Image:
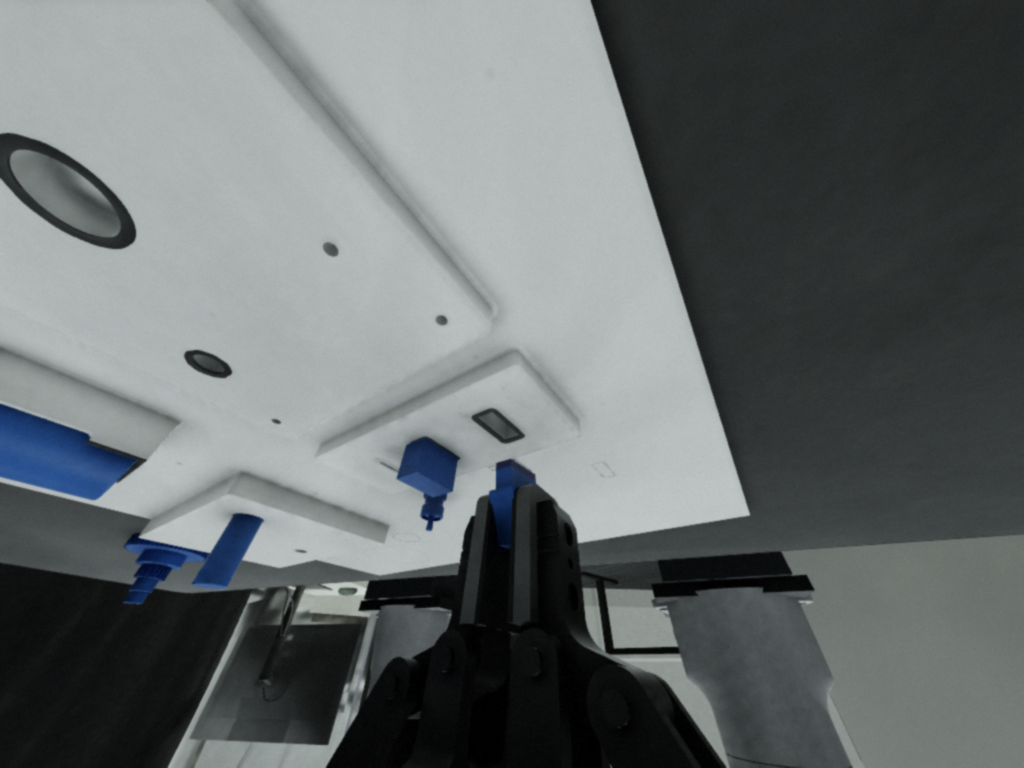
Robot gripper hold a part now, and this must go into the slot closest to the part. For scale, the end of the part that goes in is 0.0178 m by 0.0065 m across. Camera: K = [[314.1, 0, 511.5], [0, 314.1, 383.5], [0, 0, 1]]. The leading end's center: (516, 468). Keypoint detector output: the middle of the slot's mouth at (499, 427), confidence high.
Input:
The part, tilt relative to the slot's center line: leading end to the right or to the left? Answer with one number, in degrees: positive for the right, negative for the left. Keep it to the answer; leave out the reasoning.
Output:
-2
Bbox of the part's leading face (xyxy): [496, 458, 535, 478]
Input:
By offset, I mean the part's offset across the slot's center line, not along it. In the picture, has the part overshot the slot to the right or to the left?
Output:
It has overshot to the right.
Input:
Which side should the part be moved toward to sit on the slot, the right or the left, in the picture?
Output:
left
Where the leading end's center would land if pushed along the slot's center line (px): (517, 432)
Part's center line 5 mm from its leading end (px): (516, 482)
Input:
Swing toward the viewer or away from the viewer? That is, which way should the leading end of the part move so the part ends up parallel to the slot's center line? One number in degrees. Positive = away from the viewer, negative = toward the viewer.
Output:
5
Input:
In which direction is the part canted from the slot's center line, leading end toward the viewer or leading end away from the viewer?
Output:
Toward
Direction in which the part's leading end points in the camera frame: [-0.01, -0.79, 0.61]
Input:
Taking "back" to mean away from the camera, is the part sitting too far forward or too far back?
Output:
too far back
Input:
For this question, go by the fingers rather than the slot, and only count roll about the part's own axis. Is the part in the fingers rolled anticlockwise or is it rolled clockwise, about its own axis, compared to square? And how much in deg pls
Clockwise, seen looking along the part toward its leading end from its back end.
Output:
0 degrees
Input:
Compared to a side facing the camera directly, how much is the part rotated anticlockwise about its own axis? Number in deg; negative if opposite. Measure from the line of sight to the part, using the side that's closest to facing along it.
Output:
32
